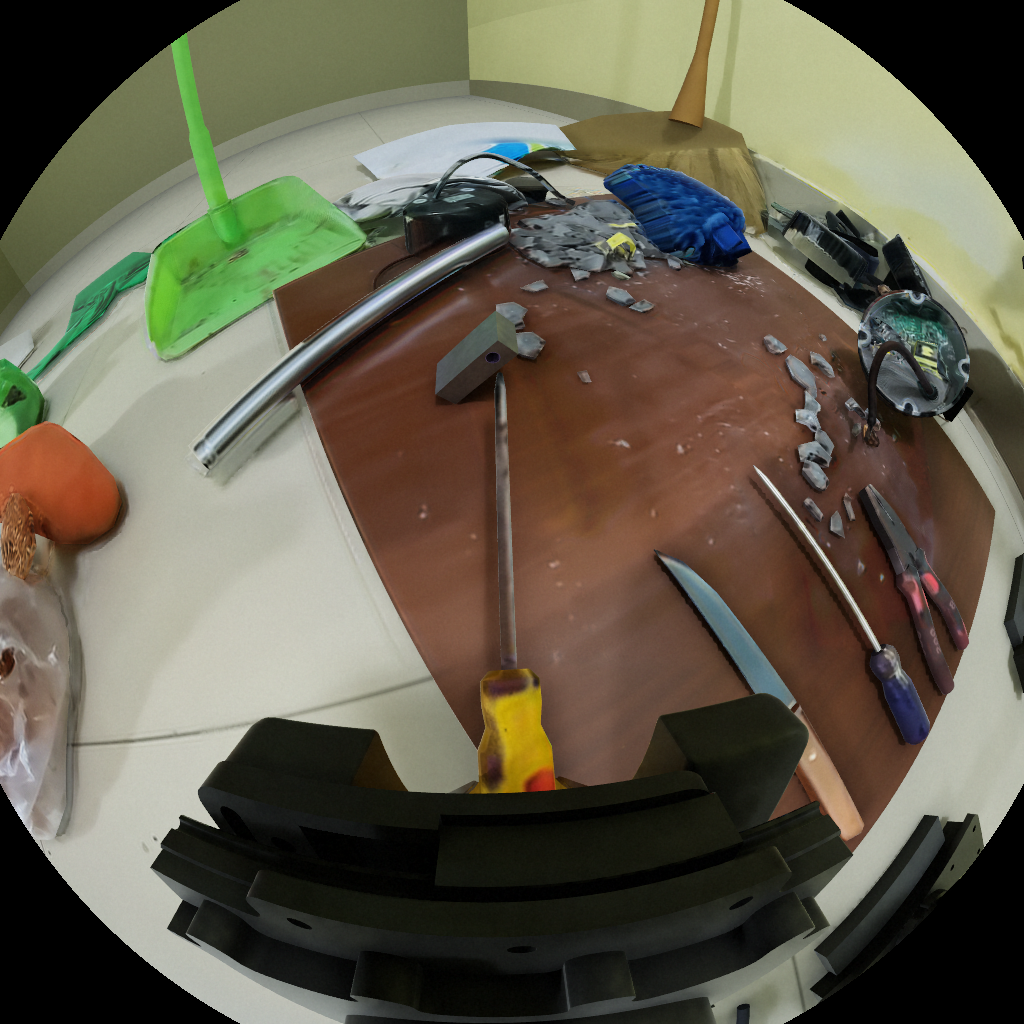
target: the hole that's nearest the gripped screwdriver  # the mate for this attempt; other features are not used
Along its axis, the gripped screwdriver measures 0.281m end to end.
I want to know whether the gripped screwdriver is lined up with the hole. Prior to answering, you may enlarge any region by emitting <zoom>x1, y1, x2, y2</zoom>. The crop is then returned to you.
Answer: <zoom>440, 320, 550, 430</zoom>
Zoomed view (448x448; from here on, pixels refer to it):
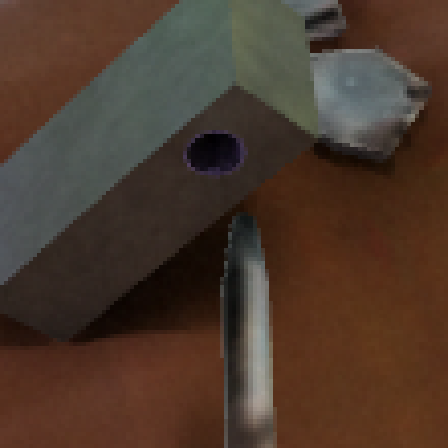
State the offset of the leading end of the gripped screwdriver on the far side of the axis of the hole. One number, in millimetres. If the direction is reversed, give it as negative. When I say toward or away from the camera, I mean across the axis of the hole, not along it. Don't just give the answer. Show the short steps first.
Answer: Leading end at (243, 220), hole at (215, 153)
Gap along the axis ≈ 17.5 mm
Pushed straight in, it lands at (236, 137)
Its miss has a component of 15.2 px towards the camera
Scale that way ≈ 5.14 px/mm
Offset = 15.2 / 5.14 = 3.0 mm
Answer: -3.0
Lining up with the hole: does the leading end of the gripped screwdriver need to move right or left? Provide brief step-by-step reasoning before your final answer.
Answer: Leading end at (243, 220), hole at (215, 153)
Gap along the axis ≈ 17.5 mm
Pushed straight in, it lands at (236, 137)
Its miss has a component of 22.4 px right
Scale that way ≈ 7.05 px/mm
Offset = 22.4 / 7.05 = 3.2 mm
Answer: left
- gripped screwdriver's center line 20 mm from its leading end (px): (250, 332)
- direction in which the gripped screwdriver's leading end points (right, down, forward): [-0.06, -0.91, 0.41]
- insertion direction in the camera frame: [-0.07, -0.90, 0.44]
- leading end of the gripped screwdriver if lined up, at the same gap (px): (221, 237)
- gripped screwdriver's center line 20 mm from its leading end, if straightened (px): (252, 328)
